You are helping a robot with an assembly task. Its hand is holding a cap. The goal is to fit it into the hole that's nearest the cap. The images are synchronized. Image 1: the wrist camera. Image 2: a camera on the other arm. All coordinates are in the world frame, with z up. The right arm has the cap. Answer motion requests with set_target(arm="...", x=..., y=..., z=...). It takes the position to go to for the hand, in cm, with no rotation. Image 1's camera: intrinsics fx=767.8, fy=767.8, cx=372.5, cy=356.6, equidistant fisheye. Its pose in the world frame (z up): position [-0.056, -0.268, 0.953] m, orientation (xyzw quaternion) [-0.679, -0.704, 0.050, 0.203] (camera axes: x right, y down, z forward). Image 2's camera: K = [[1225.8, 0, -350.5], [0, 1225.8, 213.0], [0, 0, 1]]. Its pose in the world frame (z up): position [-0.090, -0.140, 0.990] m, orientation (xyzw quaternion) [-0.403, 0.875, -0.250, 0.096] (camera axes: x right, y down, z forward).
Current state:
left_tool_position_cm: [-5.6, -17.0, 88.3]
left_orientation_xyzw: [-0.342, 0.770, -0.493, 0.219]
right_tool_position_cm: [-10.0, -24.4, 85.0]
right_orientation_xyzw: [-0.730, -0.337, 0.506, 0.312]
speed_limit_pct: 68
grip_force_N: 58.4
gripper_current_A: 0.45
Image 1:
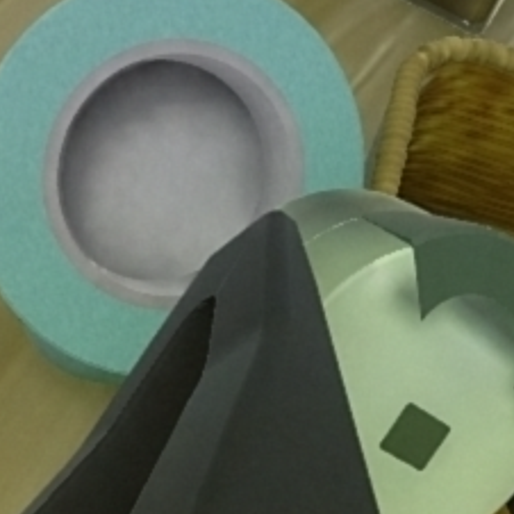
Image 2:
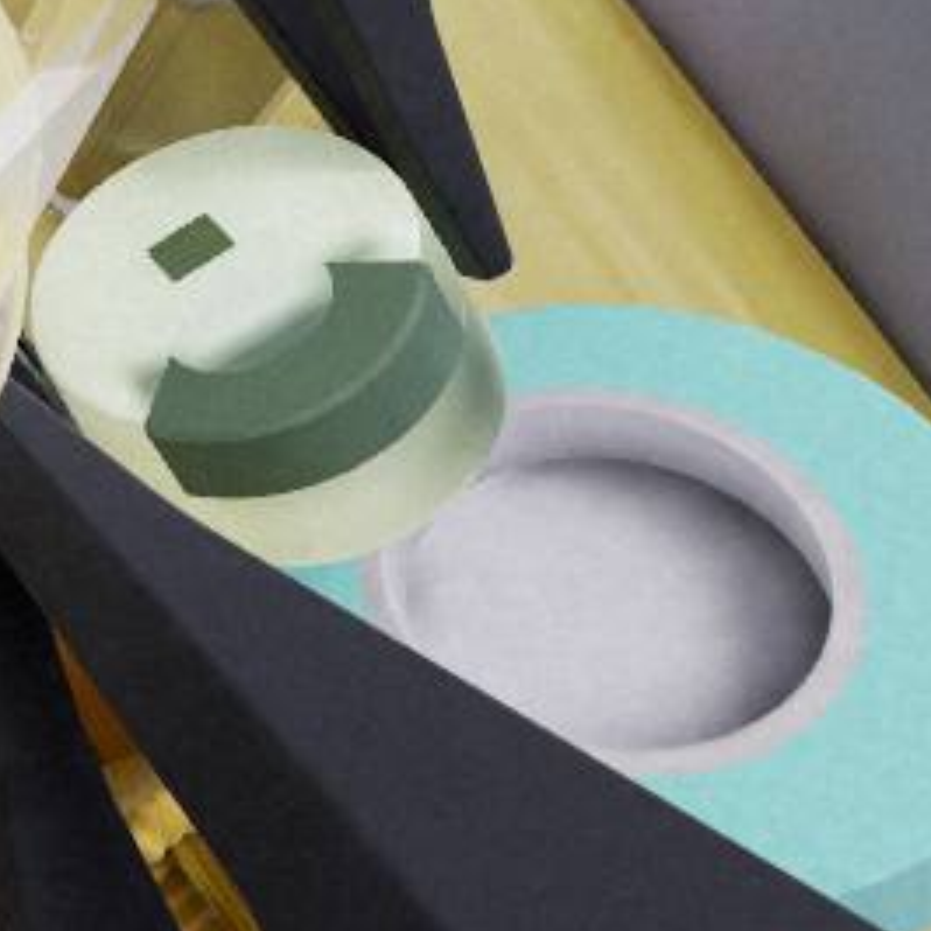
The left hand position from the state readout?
[-5.6, -17.0, 88.3]
